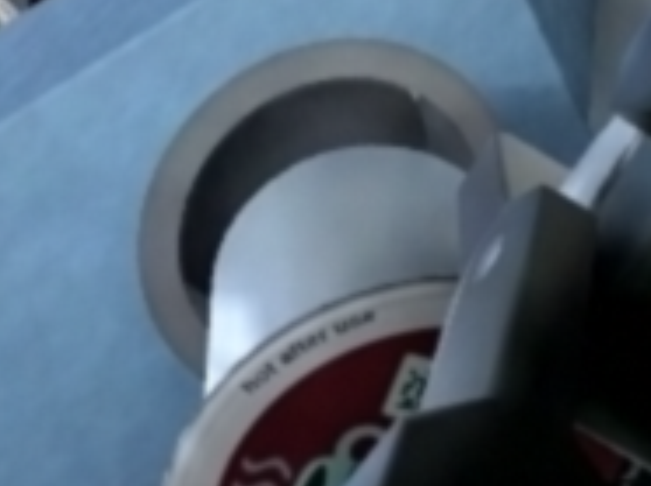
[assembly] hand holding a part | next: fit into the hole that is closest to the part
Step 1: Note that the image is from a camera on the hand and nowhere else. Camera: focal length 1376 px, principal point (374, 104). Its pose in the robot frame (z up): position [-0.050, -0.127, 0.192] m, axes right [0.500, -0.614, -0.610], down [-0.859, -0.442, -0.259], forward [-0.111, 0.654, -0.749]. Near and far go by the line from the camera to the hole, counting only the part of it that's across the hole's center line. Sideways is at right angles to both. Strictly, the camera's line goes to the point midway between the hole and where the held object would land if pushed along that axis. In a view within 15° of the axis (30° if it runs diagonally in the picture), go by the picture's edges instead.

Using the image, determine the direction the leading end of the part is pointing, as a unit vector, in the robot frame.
[0.15, 0.86, -0.49]

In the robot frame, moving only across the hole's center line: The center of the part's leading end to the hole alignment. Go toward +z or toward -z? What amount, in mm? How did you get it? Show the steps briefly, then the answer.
Move to the right ≈ 1.0 mm, along [0.92, -0.14, -0.37]
Move away from the viewer ≈ -3.1 mm, along [-0.39, -0.33, -0.86]
z: 1.0 × -0.37 + -3.1 × -0.86 = 2.3 mm
So: +z, 2.3 mm

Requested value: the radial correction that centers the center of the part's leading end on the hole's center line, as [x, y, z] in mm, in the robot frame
[2.1, 0.9, 2.3]

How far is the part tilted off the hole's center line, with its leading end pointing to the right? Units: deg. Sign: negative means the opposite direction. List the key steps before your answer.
Leading end at (364, 278)
20 mm back along its center line: (392, 372)
If it were straight, that would be at (430, 359)
The difference has a component of 37.6 px to the left
At about 9.48 px/mm, that's 37.6 / 9.48 = 4.0 mm
Its rear end leans asin(4.0 / 20) = 12° that way, so its leading end points to the right
So: 12

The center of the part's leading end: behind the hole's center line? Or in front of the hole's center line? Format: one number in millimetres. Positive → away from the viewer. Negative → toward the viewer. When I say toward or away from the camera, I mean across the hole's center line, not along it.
3.1

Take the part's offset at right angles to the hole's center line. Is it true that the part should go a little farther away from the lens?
No

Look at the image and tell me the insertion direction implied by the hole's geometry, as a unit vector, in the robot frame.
[0.00, 0.93, -0.36]
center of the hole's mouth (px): (336, 231)
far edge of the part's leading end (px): (444, 378)
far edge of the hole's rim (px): (420, 334)
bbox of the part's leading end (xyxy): [213, 140, 511, 405]
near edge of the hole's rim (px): (243, 117)
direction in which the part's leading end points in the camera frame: [-0.15, -0.38, 0.91]
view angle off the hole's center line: 31 deg
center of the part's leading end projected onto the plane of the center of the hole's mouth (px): (344, 253)
